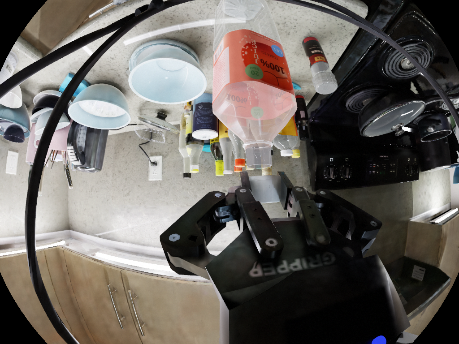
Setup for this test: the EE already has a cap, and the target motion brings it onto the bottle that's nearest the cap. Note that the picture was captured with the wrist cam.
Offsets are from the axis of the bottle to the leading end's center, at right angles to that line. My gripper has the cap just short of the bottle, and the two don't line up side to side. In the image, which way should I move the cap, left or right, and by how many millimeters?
Left, 3.8 mm
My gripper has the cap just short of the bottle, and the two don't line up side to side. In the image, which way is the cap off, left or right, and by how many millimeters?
Right, 3.8 mm
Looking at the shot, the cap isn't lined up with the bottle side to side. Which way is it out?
Right
